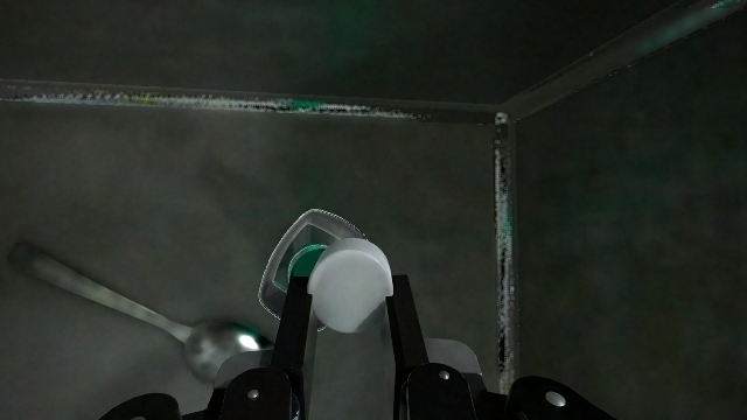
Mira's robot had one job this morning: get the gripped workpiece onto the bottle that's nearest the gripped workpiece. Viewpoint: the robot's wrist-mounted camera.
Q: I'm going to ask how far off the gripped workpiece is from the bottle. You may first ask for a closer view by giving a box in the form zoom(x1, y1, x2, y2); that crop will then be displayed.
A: zoom(250, 180, 430, 360)
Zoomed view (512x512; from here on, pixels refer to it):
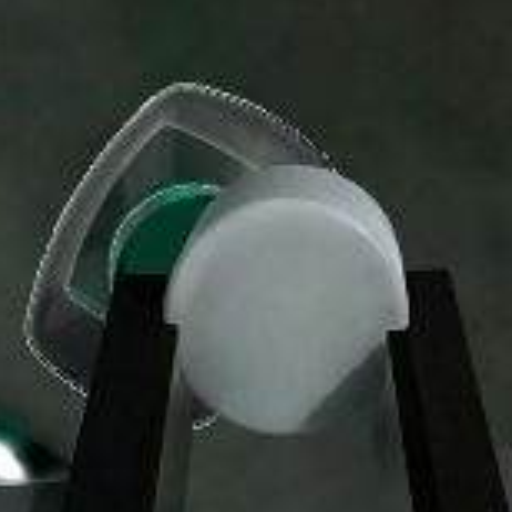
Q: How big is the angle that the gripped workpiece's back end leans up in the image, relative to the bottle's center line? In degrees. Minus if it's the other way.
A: -8
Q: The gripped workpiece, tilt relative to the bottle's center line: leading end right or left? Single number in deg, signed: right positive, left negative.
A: 11
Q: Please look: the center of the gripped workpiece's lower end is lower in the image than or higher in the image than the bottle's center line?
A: Higher
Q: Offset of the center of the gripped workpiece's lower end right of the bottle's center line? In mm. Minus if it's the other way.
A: 9.0
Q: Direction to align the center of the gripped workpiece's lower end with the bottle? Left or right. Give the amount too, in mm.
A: 9.0 mm left
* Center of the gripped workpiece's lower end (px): [293, 270]
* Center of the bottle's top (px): [205, 285]
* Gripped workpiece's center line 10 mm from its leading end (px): [289, 295]
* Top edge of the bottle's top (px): [206, 194]
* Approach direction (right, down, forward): [-0.21, 0.03, 0.98]
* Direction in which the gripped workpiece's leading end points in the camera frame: [-0.01, -0.11, 0.99]
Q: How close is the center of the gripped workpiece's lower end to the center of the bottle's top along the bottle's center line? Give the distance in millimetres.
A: Can't tell exactly from nearly end-on: roughly 0 to 11 mm. A side view would help.
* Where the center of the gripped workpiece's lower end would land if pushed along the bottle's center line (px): [286, 264]
